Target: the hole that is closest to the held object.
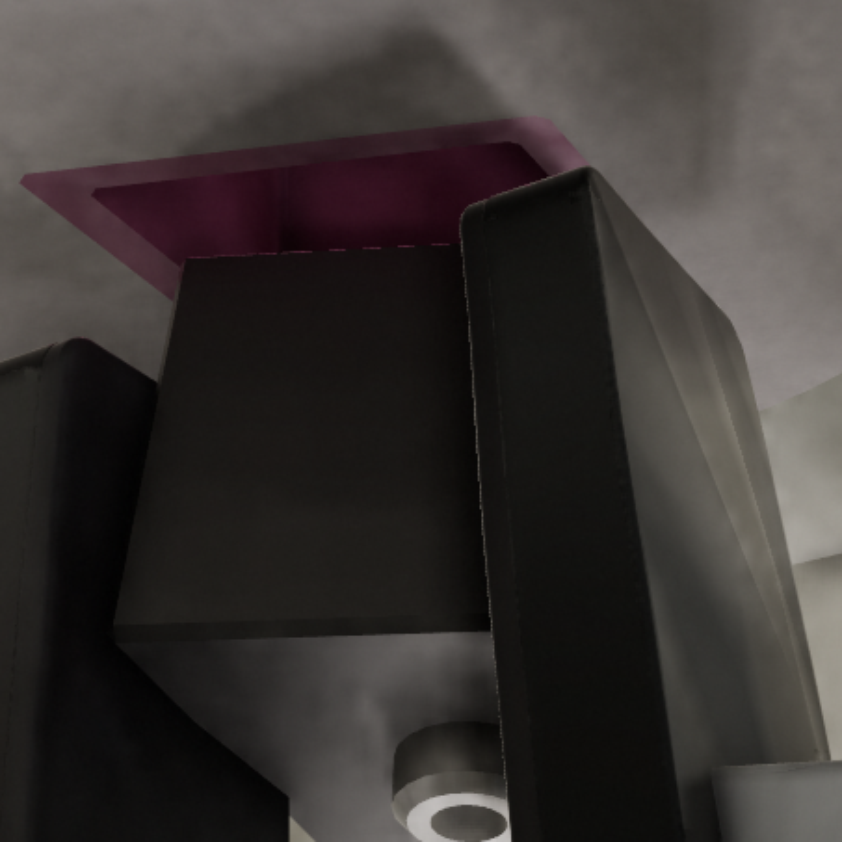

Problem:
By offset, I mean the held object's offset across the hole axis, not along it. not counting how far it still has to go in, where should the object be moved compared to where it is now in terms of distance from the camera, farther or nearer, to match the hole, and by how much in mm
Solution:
nearer, 1.7 mm

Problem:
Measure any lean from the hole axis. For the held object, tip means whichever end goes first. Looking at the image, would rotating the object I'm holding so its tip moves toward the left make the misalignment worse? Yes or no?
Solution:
No

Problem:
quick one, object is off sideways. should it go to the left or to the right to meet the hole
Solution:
to the left

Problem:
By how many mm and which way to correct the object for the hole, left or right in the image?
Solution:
4.3 mm left

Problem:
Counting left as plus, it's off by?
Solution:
-4.3 mm

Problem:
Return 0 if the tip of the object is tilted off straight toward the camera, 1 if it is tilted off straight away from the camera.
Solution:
1

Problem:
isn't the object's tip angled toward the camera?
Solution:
no
